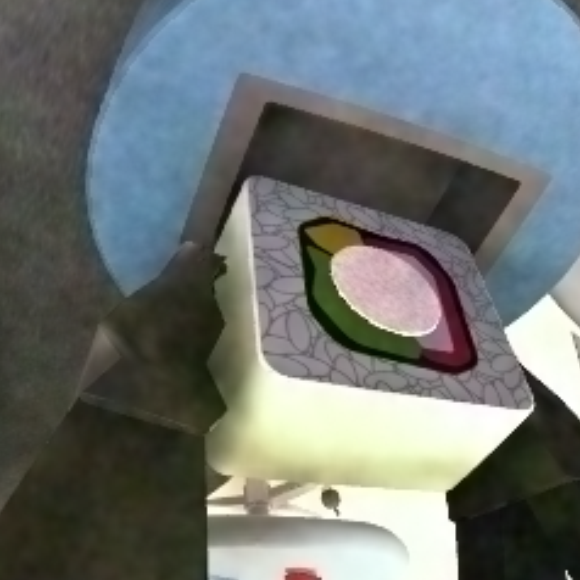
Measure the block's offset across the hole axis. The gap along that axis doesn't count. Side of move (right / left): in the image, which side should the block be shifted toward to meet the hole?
Right
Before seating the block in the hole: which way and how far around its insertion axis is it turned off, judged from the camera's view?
clockwise 2°
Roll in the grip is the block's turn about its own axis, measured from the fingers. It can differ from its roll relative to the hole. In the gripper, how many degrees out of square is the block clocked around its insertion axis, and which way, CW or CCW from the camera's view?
5° CCW
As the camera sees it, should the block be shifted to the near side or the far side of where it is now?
the near side
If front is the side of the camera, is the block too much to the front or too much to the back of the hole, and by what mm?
Too much to the back, 5 mm.
